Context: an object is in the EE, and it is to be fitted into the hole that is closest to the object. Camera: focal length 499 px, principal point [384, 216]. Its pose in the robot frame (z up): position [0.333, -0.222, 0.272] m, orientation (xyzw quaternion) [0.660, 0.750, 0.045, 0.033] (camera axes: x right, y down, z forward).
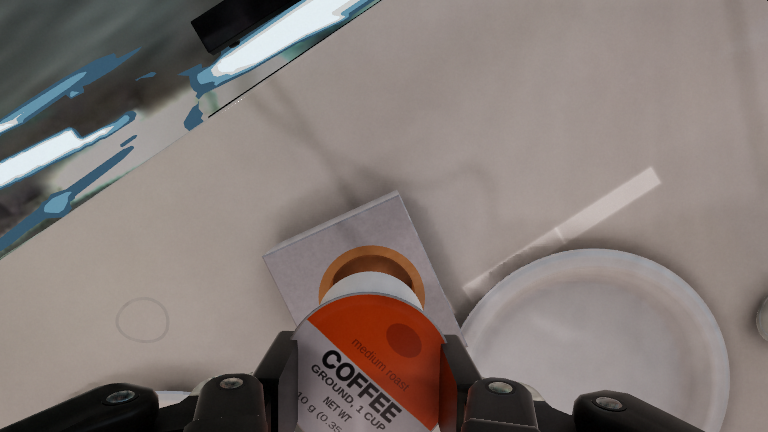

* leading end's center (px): [370, 324]
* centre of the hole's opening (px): [371, 297]
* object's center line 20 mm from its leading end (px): [369, 344]
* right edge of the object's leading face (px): [424, 324]
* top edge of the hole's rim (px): [371, 254]
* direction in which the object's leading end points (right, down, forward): [-0.01, -0.09, 1.00]
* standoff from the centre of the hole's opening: 64.5 mm
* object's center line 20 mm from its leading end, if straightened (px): [369, 345]
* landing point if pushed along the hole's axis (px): [372, 280]

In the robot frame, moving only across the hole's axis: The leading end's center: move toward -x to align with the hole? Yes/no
no

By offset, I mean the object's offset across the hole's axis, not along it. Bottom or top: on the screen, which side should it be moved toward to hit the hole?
bottom

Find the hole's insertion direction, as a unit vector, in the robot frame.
[0.00, 0.00, -1.00]

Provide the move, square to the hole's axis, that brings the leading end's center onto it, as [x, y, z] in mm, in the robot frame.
[8.6, 0.7, 0.0]
